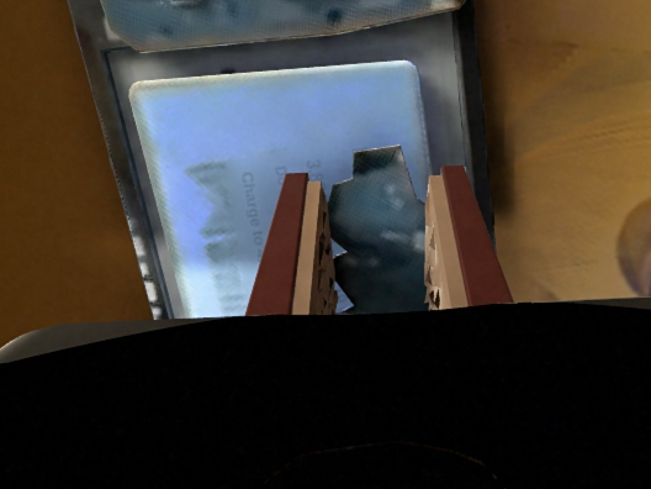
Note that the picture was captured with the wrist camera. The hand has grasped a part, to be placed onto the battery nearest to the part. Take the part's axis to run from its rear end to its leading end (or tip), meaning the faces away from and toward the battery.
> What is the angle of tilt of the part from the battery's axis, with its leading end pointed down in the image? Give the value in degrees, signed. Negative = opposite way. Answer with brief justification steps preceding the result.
Leading end at (386, 286)
10 mm back along its center line: (386, 295)
If it were straight, that would be at (386, 303)
The difference has a component of 7.7 px up in the image
At about 5.87 px/mm, that's 7.7 / 5.87 = 1.3 mm
Its rear end leans asin(1.3 / 10) = 7° that way, so its leading end points down in the image
Final answer: +7

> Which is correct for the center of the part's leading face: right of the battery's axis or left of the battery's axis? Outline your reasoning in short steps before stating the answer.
Leading end at (386, 286), battery at (306, 262)
Gap along the axis ≈ 13.2 mm
Pushed straight on, it lands at (385, 268)
Its miss has a component of 78.3 px right
Scale that way ≈ 4.97 px/mm
Offset = 78.3 / 4.97 = 15.8 mm
Final answer: right

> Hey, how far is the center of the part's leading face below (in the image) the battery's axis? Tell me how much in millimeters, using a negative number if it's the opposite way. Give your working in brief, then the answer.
Leading end at (386, 286), battery at (306, 262)
Gap along the axis ≈ 13.2 mm
Pushed straight on, it lands at (385, 268)
Its miss has a component of 6.4 px down in the image
Scale that way ≈ 4.83 px/mm
Offset = 6.4 / 4.83 = 1.3 mm
Final answer: +1.3

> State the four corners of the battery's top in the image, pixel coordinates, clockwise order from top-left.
(121, 83), (415, 39), (462, 413), (216, 448)

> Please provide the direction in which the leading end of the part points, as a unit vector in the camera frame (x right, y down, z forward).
[-0.03, -0.15, 0.99]
